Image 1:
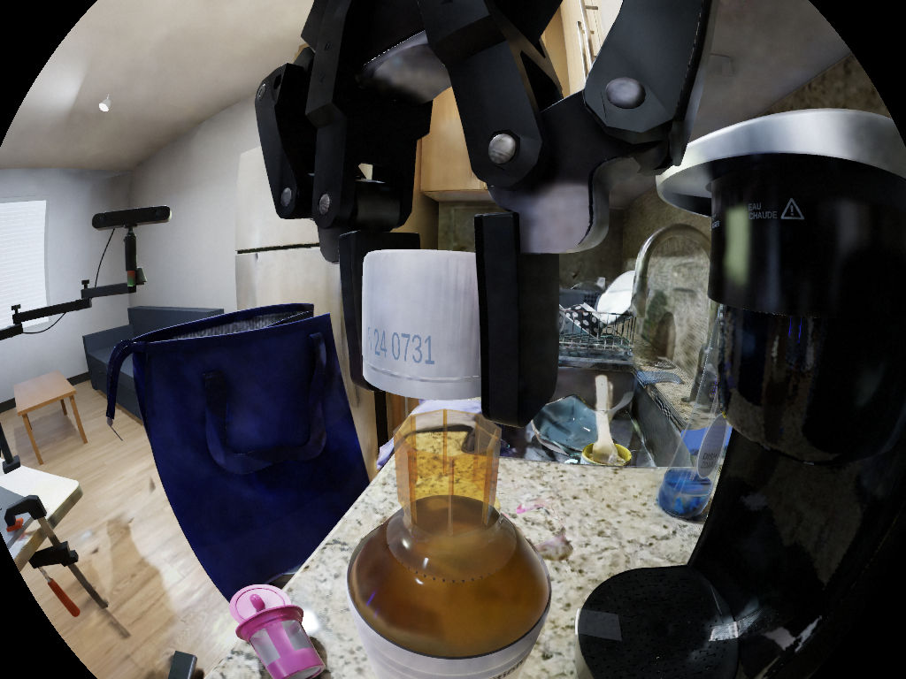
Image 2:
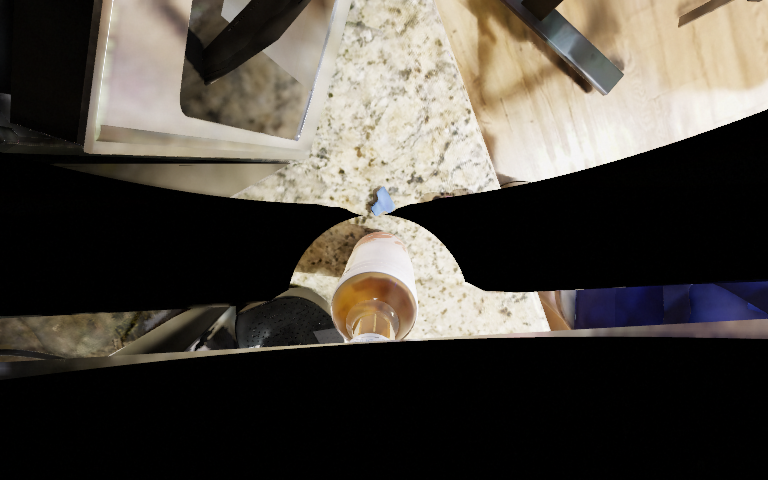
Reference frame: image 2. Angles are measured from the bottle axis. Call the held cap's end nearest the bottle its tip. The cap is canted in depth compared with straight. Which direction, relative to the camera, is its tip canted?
Toward the camera

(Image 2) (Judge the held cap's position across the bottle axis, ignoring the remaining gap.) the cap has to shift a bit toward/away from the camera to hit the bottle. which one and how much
away, 4.5 mm
